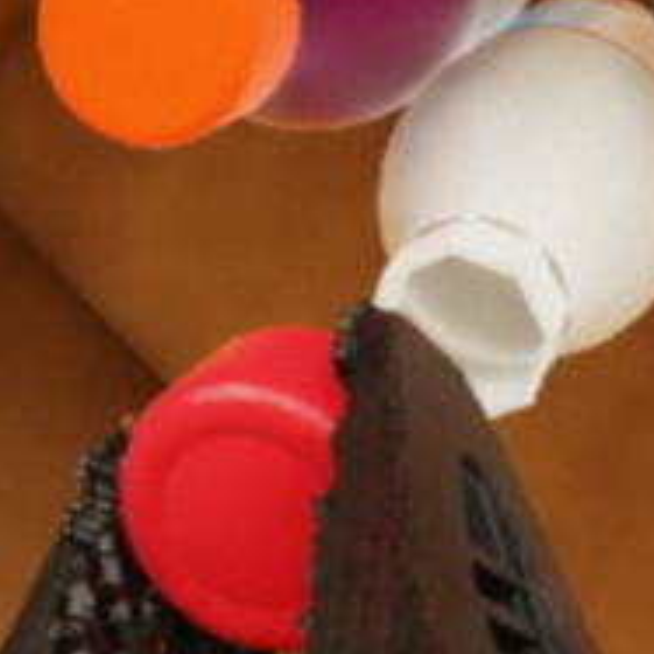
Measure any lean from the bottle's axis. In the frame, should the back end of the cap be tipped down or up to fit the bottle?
down
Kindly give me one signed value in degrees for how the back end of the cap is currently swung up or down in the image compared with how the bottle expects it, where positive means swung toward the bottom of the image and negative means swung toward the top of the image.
-4°
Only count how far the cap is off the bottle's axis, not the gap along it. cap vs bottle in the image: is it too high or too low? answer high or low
low
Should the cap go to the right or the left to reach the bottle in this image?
The right
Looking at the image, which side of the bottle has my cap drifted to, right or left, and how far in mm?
Left, 9 mm
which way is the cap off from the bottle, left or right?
left
